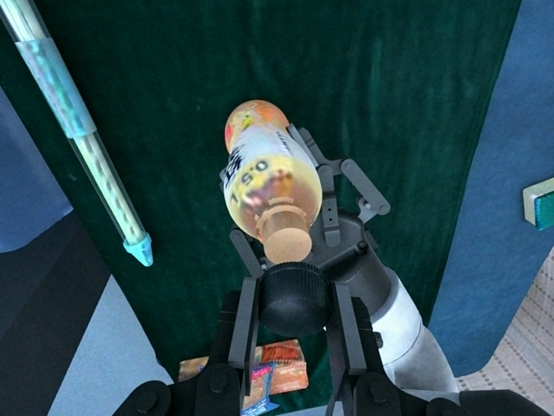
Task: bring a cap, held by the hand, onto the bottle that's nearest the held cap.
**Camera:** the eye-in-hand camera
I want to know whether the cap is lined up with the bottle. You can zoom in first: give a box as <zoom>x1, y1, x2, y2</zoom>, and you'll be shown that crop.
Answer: <zoom>200, 200, 360, 360</zoom>
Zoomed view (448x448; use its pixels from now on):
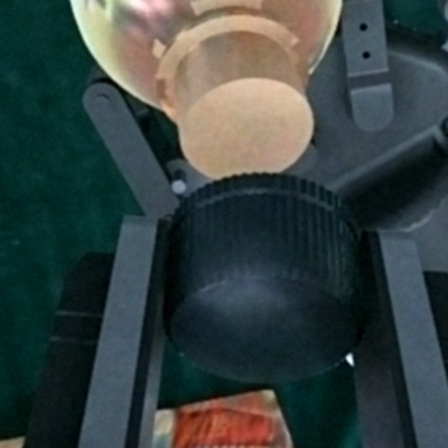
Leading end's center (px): x=262, y=236
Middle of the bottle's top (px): x=247, y=132
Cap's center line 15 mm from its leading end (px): x=263, y=321
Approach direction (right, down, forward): [-0.14, -0.54, 0.83]
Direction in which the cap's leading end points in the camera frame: [0.04, -0.60, 0.80]
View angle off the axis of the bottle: 42°
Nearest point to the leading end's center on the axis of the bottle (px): x=274, y=232
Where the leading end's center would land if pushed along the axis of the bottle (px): x=237, y=136
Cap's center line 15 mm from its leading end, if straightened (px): x=282, y=315
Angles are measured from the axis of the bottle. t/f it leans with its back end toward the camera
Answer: false
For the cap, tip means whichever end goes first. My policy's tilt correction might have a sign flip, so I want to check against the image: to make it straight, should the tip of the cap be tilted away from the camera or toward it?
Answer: The tip should be tilted away from the camera.
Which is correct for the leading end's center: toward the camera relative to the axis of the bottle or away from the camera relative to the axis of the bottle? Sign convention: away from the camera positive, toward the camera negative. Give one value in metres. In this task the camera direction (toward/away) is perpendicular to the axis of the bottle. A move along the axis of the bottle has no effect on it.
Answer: 0.0003
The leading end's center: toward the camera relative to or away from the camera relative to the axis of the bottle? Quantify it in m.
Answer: Away, 0.0003 m
